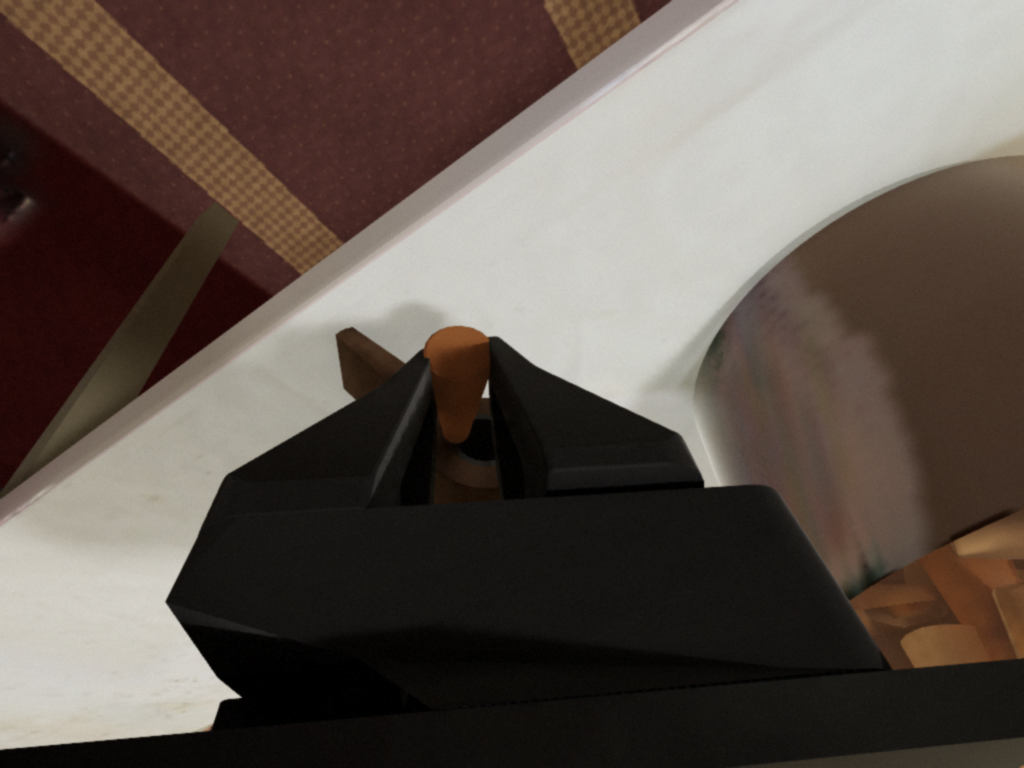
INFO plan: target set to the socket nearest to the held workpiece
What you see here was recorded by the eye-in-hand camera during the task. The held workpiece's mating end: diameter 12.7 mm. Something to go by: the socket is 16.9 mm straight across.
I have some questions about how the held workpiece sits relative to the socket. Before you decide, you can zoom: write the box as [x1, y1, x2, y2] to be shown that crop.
[340, 270, 550, 480]
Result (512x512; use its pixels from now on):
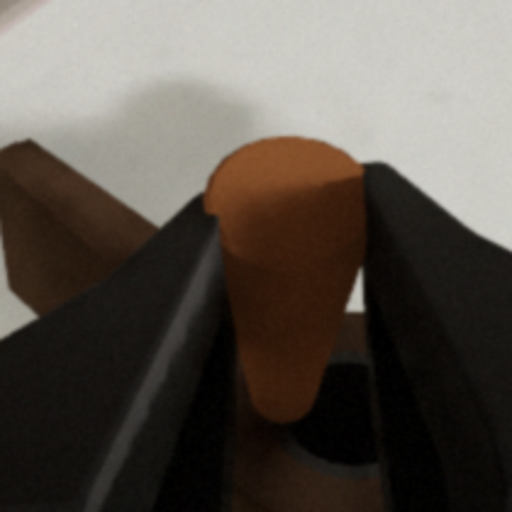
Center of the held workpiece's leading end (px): (282, 400)
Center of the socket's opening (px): (352, 412)
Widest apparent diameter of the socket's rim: 135 px
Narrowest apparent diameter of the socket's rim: 101 px
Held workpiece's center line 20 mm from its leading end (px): (286, 310)
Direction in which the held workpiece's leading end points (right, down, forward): [-0.11, 0.58, 0.81]
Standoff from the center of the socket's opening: 1 mm
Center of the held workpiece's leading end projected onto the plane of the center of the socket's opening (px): (282, 407)
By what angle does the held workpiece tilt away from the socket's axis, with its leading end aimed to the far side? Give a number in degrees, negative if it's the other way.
11.4
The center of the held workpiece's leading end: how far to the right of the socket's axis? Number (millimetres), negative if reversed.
-9
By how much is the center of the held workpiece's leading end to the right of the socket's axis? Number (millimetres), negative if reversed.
-9
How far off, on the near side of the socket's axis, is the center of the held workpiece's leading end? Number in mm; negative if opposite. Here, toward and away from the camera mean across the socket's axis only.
0
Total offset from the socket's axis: 9 mm
